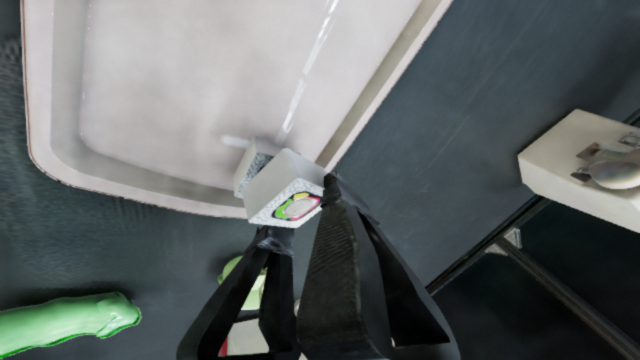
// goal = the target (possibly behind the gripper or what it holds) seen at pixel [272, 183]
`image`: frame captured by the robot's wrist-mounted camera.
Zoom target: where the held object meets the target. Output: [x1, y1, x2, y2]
[190, 60, 390, 260]
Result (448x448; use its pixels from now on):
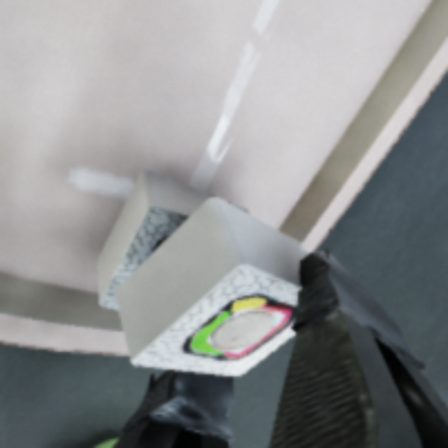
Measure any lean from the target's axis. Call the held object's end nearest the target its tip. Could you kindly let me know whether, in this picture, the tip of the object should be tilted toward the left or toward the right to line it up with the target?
The tip should be tilted toward the right.
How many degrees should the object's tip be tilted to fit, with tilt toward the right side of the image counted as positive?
3°
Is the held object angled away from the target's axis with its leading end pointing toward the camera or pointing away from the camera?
toward
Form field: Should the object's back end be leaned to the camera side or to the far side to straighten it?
The back end should be leaned 14° to the camera side.
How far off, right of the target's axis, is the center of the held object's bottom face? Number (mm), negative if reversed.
+8.4
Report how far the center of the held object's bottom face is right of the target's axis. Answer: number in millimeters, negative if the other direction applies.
+8.4
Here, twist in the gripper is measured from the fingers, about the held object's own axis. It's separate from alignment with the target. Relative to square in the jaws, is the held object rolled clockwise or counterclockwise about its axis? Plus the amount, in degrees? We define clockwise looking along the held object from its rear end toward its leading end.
5° clockwise
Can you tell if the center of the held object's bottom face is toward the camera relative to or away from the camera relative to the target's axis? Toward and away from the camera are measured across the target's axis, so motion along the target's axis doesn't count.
toward
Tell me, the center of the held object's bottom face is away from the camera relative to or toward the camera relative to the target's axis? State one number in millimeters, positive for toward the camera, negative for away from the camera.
+9.7
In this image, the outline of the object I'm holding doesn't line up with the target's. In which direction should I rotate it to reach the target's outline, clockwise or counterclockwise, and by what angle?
Counterclockwise, 12°.
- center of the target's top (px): [185, 276]
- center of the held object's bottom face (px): [214, 265]
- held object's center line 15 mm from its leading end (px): [232, 311]
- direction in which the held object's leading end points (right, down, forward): [-0.39, -0.75, 0.53]
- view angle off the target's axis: 40°
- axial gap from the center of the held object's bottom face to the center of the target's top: 11.0 mm
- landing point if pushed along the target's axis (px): [206, 242]
